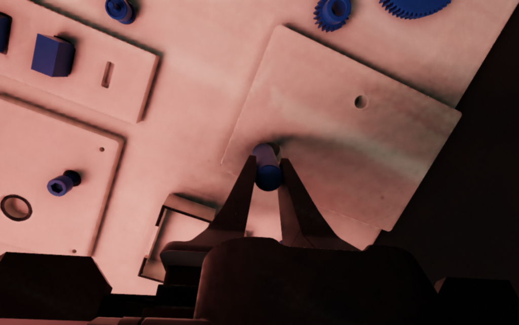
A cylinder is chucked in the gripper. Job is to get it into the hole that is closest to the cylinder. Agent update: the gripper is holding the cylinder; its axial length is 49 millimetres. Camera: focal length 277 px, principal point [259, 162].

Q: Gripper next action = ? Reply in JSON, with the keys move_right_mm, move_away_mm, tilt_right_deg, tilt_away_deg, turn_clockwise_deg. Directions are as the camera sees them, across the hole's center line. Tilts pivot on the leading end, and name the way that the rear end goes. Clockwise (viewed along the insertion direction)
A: {"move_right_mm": 5.4, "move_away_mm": 2.3, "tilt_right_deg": 1, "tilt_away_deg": 0, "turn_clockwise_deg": 0}
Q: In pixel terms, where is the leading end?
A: [262, 153]
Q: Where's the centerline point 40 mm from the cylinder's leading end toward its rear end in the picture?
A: [267, 172]
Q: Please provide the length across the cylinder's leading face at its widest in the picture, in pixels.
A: 22 px
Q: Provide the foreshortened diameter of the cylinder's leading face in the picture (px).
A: 21 px
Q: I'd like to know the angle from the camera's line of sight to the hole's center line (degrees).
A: 17°
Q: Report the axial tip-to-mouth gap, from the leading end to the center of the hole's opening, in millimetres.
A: 1.5 mm
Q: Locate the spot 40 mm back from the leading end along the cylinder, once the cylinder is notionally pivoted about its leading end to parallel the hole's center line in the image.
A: [268, 172]
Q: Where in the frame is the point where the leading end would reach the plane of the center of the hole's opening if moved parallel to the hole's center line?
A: [262, 153]
